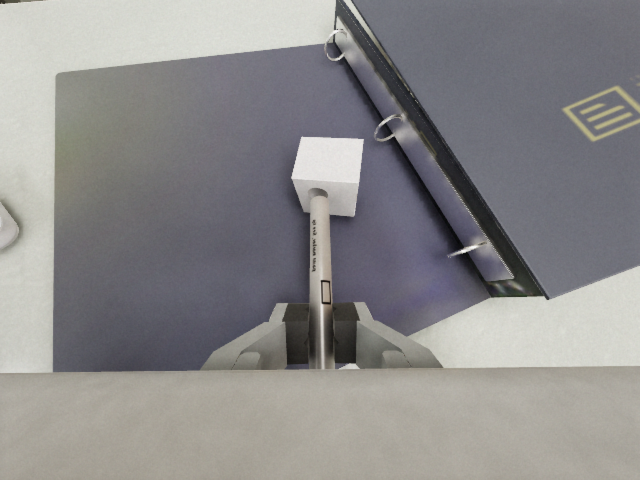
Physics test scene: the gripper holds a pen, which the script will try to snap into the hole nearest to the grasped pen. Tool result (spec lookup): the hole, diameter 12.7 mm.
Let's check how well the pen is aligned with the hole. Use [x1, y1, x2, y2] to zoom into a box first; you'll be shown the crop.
[260, 170, 360, 270]
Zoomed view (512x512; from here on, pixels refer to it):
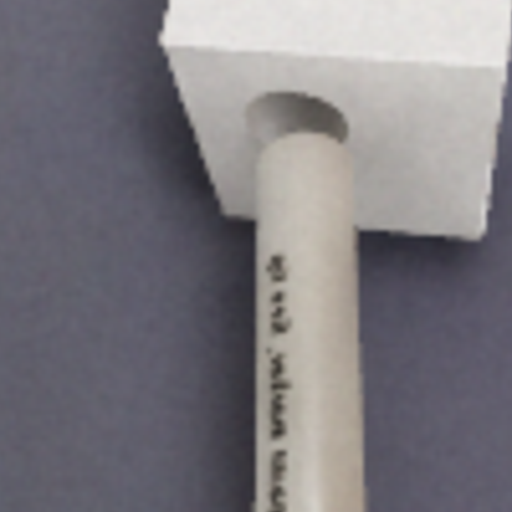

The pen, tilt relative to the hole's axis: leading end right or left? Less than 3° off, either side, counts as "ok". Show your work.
Leading end at (305, 157)
30 mm back along its center line: (308, 395)
If it were straight, that would be at (261, 402)
The difference has a component of 44.2 px right
At about 9.64 px/mm, that's 44.2 / 9.64 = 4.6 mm
Its rear end leans asin(4.6 / 30) = 9° that way, so its leading end points left
Answer: left

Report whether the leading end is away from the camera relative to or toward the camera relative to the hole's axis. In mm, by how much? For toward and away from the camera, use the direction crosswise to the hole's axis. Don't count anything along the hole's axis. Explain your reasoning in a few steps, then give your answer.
Leading end at (305, 157), hole at (296, 123)
Gap along the axis ≈ 5.5 mm
Pushed straight in, it lands at (312, 116)
Its miss has a component of 10.2 px toward the camera
Scale that way ≈ 4.69 px/mm
Offset = 10.2 / 4.69 = 2.2 mm
Answer: 2.2 mm toward

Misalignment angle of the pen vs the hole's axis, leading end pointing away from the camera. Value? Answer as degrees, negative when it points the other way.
7

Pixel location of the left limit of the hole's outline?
(243, 113)

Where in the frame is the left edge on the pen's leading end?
(258, 154)

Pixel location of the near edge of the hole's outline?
(301, 93)

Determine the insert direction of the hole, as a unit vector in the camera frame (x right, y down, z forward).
[0.15, -0.93, 0.33]

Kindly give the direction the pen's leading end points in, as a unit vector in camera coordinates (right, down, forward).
[-0.01, -0.90, 0.44]

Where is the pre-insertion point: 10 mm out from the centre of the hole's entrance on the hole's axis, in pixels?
(282, 197)

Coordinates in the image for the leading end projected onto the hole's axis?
(288, 163)
